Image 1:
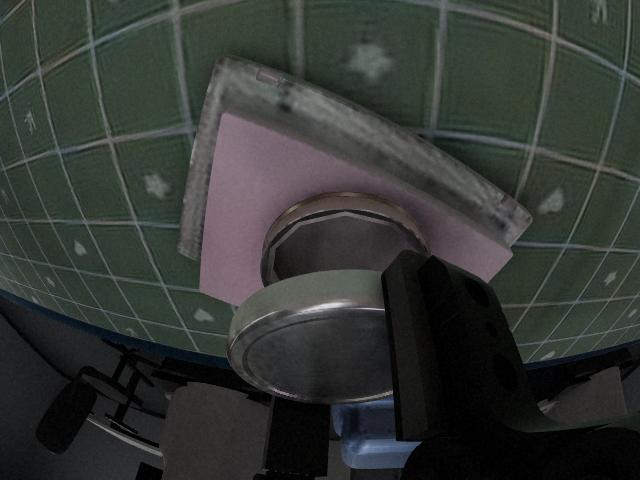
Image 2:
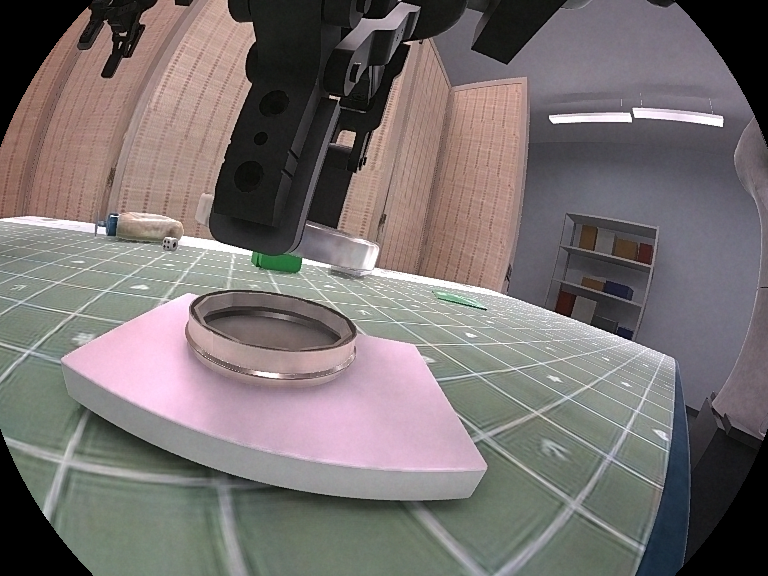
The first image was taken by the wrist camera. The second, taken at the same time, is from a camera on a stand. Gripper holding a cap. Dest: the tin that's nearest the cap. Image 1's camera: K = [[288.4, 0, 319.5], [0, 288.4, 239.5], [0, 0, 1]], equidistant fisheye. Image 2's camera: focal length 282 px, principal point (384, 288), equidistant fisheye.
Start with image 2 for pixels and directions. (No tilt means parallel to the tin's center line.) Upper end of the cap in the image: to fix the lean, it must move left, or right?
left
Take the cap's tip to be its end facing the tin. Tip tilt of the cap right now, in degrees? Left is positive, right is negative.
+5°
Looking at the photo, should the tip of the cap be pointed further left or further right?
It should be pointed further right.
